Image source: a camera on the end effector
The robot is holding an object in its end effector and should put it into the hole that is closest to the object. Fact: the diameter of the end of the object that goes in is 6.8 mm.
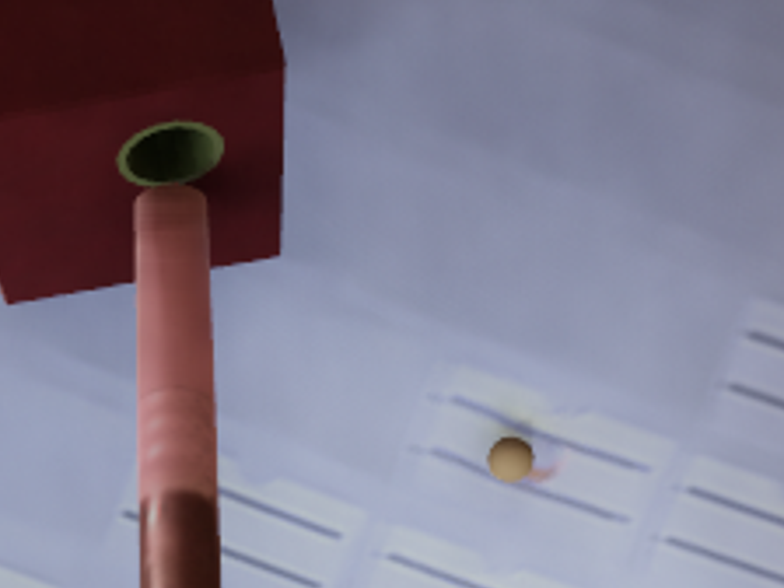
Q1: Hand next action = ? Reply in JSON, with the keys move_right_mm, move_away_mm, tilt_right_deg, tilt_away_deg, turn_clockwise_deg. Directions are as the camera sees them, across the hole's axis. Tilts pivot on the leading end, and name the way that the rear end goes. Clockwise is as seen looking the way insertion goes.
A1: {"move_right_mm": 0.6, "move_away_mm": -4.4, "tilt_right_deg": 8, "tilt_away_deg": 2, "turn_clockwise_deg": 0}
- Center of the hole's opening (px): (170, 155)
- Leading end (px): (171, 195)
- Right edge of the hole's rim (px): (215, 146)
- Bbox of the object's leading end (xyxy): [134, 173, 207, 216]
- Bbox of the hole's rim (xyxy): [125, 127, 214, 182]
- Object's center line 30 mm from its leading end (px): (177, 491)
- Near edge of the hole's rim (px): (165, 128)
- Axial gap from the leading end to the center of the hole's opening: 1.3 mm
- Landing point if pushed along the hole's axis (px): (168, 183)
